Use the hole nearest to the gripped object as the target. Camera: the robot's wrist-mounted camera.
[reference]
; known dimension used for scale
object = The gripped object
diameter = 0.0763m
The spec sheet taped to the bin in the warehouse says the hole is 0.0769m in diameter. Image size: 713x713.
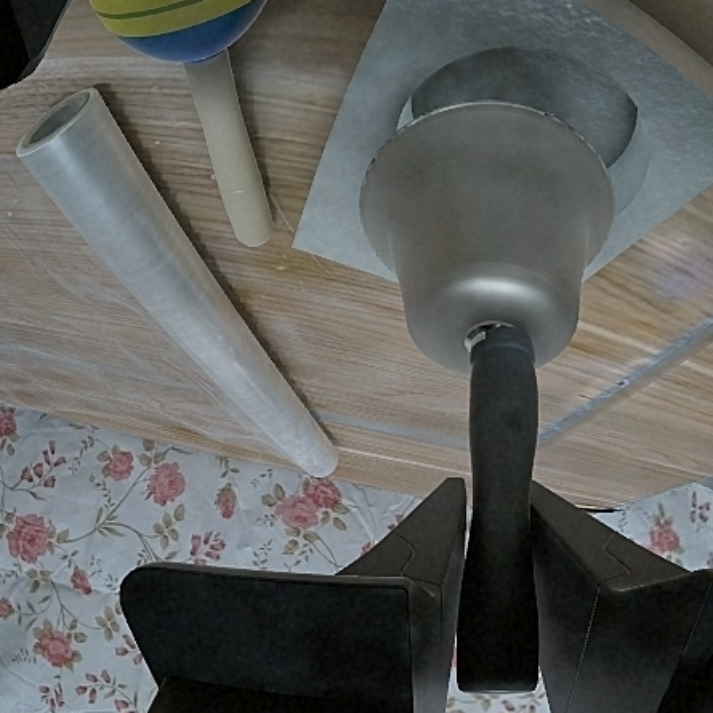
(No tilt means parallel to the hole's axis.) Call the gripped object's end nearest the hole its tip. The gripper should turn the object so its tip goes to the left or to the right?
So the tip goes to the right.
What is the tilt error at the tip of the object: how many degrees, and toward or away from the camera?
8° away from the camera
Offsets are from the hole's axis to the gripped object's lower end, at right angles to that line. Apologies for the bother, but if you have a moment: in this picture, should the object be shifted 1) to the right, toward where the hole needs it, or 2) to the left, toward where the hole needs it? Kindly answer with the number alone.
1
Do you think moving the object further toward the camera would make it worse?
No
